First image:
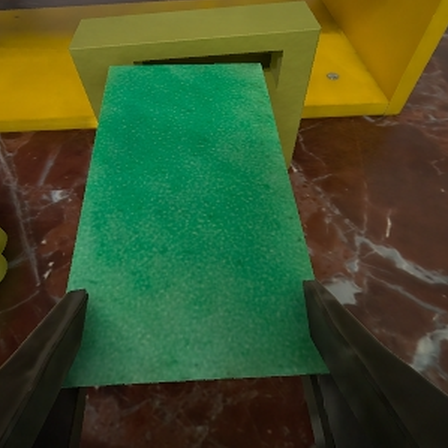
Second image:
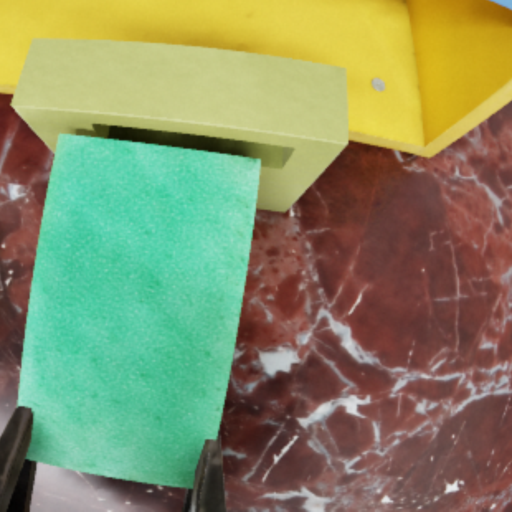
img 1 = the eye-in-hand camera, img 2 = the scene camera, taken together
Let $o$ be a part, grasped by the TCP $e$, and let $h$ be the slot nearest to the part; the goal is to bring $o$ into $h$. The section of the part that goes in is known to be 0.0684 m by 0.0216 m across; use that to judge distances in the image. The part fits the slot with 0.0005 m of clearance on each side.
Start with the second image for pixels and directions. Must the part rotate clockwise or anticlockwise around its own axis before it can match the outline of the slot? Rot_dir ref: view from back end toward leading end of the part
Anticlockwise

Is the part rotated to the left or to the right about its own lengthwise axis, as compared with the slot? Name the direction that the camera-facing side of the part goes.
Right

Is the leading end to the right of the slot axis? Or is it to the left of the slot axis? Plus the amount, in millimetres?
Left, 11.1 mm

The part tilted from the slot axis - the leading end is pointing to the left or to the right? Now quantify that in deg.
Left, 1°

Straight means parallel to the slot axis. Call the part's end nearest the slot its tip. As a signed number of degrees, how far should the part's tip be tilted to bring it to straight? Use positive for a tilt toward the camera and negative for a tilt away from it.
-6°

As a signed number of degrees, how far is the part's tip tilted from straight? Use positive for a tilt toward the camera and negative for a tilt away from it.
+6°

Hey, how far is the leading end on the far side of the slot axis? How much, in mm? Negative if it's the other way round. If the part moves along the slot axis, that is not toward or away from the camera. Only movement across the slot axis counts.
+0.9

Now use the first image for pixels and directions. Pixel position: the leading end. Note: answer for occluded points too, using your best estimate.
(186, 82)

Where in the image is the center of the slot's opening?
(208, 76)

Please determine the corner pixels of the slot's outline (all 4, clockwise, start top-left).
(133, 61), (283, 49), (277, 89), (142, 99)

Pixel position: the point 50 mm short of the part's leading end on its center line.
(189, 169)

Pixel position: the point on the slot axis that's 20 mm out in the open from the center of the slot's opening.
(211, 102)

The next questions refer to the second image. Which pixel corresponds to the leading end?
(159, 152)

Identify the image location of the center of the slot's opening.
(192, 146)

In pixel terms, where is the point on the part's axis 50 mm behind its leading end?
(138, 294)

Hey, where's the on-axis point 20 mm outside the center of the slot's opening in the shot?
(184, 200)

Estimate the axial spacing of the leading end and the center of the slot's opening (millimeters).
3.8 mm

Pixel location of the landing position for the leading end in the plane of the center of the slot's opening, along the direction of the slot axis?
(161, 142)

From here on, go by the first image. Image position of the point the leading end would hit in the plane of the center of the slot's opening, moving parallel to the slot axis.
(186, 77)
